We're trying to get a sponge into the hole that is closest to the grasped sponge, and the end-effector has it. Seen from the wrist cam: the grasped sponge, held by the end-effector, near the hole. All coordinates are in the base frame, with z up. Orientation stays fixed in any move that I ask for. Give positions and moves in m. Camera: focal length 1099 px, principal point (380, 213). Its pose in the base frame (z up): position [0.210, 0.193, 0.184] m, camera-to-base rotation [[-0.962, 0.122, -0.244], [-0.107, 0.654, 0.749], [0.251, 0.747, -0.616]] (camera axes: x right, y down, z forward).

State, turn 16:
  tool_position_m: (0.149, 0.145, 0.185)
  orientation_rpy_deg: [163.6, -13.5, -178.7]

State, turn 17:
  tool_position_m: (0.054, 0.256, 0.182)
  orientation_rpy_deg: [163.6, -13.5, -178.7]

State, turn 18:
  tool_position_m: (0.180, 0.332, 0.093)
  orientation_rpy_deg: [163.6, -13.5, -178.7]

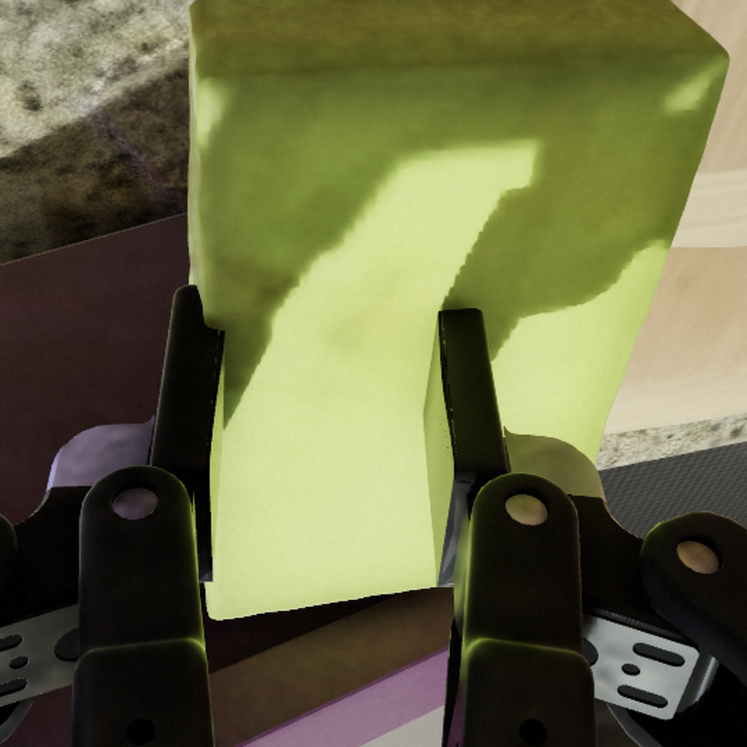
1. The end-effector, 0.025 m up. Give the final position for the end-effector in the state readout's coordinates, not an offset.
(0.180, 0.332, 0.118)

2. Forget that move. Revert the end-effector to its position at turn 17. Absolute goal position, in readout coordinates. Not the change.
(0.054, 0.256, 0.182)

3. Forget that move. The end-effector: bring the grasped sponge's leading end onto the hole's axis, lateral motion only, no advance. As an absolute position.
(0.201, 0.332, 0.092)
